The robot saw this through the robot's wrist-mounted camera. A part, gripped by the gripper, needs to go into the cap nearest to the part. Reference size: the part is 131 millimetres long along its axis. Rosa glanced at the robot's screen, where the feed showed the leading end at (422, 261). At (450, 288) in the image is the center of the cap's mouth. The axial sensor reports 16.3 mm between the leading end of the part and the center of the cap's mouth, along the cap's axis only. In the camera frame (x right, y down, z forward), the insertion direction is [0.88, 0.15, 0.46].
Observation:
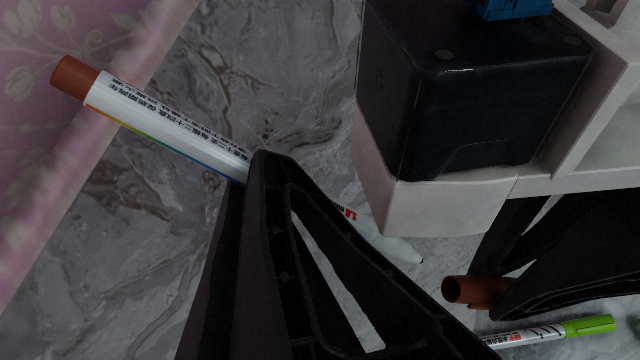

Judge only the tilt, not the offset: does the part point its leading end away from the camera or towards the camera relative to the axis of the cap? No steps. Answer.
Away

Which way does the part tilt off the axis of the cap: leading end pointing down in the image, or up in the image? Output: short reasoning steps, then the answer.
Leading end at (422, 261)
50 mm back along its center line: (324, 210)
If it were straight, that would be at (307, 253)
The difference has a component of 43.2 px up in the image
At about 3.06 px/mm, that's 43.2 / 3.06 = 14.1 mm
Its tail end leans asin(14.1 / 50) = 16° that way, so its leading end points down in the image
=> Down

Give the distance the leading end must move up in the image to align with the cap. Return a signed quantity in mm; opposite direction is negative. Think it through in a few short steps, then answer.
Leading end at (422, 261), cap at (450, 288)
Gap along the axis ≈ 16.3 mm
Pushed straight in, it lands at (452, 263)
Its miss has a component of 25.2 px up in the image
Scale that way ≈ 2.54 px/mm
Offset = 25.2 / 2.54 = 9.9 mm
=> -9.9

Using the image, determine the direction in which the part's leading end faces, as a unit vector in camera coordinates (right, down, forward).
[0.77, 0.44, 0.47]

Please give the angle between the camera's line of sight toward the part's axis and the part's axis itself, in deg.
44 degrees

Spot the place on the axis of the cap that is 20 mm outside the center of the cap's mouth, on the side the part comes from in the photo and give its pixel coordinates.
(412, 287)
